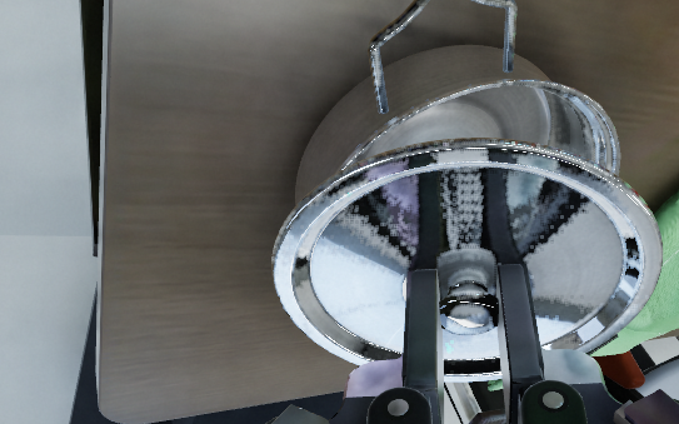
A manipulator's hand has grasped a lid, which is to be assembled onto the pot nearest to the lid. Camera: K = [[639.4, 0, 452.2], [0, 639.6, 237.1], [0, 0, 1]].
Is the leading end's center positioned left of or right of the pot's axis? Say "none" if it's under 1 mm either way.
Left

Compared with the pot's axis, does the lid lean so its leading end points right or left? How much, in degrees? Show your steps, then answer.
Leading end at (467, 278)
10 mm back along its center line: (469, 310)
If it were straight, that would be at (483, 308)
The difference has a component of 13.8 px left
At about 3.98 px/mm, that's 13.8 / 3.98 = 3.5 mm
Its rear end leans asin(3.5 / 10) = 20° that way, so its leading end points right
So: Right, 20 deg

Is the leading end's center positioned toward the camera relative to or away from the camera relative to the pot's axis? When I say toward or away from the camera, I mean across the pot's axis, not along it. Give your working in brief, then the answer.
Leading end at (467, 278), pot at (470, 230)
Gap along the axis ≈ 19.5 mm
Pushed straight on, it lands at (438, 227)
Its miss has a component of 18.5 px toward the camera
Scale that way ≈ 2.15 px/mm
Offset = 18.5 / 2.15 = 8.6 mm
So: Toward

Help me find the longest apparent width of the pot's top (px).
351 px

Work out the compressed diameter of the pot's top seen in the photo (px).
216 px

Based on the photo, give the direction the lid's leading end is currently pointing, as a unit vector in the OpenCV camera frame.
[-0.03, -0.75, 0.66]

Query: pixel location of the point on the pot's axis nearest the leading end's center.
(500, 280)
